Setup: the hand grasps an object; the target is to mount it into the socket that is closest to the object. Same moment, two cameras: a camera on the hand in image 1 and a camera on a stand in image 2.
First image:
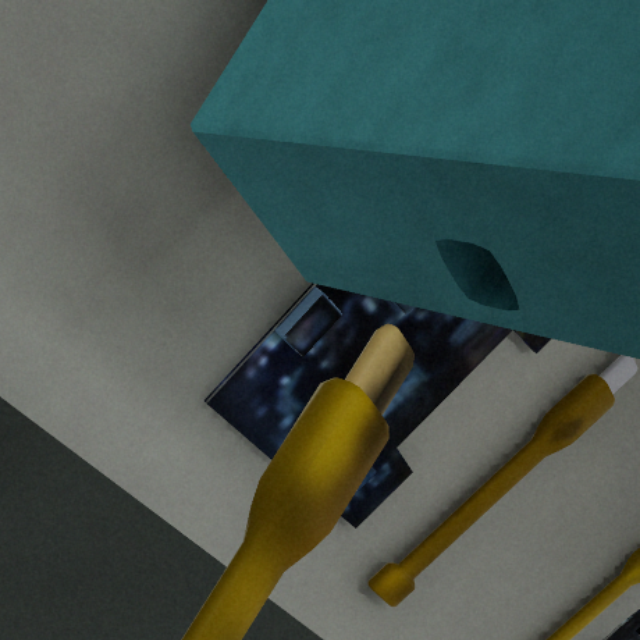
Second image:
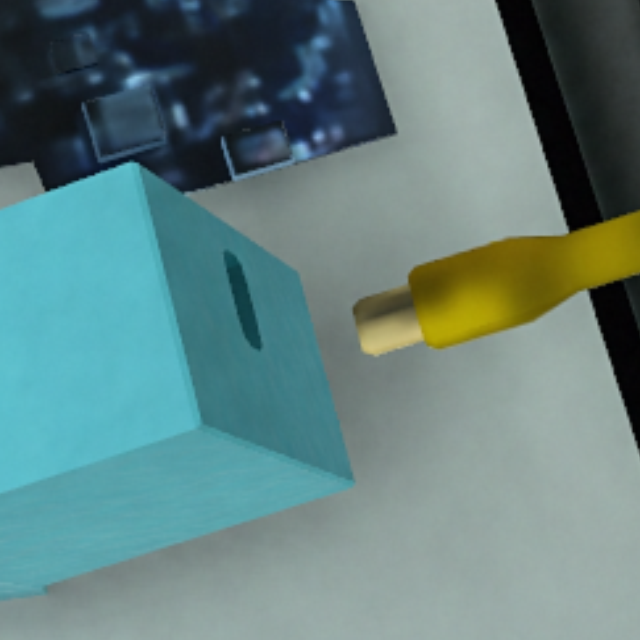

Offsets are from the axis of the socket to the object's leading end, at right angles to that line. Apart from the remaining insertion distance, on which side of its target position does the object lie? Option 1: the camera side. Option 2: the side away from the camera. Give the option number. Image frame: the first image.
1
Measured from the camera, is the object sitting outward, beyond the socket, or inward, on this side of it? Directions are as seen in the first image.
Inward
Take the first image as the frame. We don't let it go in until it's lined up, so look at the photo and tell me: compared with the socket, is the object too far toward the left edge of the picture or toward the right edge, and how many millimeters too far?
Toward the left edge, 3.2 mm
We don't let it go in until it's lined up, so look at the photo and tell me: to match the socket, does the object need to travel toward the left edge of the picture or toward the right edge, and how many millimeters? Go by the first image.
Toward the right edge, 3.2 mm
